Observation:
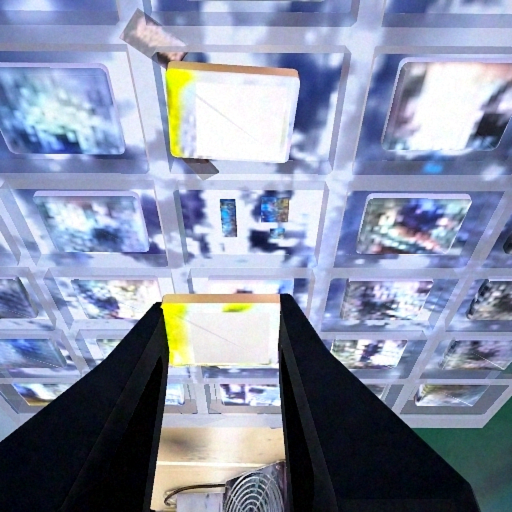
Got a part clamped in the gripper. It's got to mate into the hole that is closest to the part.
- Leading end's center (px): (223, 324)
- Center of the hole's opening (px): (251, 232)
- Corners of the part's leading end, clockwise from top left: (162, 291), (282, 291), (278, 353), (171, 353)
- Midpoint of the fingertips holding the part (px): (223, 313)
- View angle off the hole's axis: 47°
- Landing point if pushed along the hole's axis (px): (227, 239)
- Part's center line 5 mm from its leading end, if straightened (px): (223, 339)

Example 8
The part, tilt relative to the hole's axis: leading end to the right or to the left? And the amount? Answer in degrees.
0°

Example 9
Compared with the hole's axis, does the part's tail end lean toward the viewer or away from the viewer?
Toward

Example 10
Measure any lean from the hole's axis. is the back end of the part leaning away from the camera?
no

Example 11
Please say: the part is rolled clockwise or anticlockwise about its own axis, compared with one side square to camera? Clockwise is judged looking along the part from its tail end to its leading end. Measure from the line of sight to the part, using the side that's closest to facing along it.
Anticlockwise

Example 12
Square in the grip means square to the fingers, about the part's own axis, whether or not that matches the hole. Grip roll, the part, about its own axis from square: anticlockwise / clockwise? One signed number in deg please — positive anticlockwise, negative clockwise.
0

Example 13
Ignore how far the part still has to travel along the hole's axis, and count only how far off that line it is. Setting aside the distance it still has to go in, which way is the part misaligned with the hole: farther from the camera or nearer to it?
Farther
